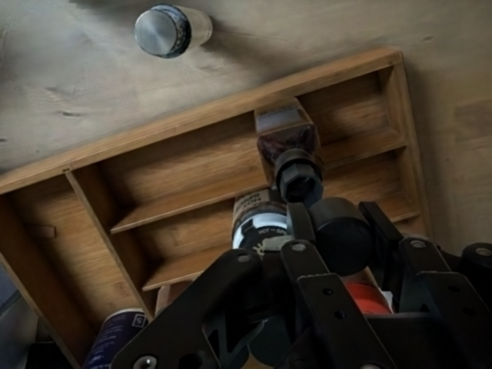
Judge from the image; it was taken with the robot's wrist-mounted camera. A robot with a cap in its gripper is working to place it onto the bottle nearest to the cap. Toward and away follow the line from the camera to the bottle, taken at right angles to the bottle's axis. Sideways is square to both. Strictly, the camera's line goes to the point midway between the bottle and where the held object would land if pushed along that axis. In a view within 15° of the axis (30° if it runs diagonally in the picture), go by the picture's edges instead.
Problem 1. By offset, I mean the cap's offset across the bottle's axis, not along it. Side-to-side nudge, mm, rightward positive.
-7.5 mm
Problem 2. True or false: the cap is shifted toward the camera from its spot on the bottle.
False
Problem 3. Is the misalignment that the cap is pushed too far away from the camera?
Yes
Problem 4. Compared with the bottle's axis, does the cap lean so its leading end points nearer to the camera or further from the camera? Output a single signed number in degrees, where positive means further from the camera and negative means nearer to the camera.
1
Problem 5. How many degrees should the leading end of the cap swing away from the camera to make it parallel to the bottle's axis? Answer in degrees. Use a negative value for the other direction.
-1
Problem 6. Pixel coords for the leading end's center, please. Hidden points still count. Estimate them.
(331, 224)
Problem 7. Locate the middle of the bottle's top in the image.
(303, 193)
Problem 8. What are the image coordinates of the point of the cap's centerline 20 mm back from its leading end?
(342, 248)
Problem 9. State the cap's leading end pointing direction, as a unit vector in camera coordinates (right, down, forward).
[-0.01, -0.38, 0.93]
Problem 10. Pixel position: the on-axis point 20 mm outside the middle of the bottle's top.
(308, 210)
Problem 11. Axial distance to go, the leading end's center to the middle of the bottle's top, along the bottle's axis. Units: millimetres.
32.8 mm
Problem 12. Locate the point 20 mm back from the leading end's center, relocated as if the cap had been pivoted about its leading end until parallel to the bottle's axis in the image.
(342, 248)
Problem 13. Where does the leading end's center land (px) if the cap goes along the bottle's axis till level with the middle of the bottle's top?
(318, 193)
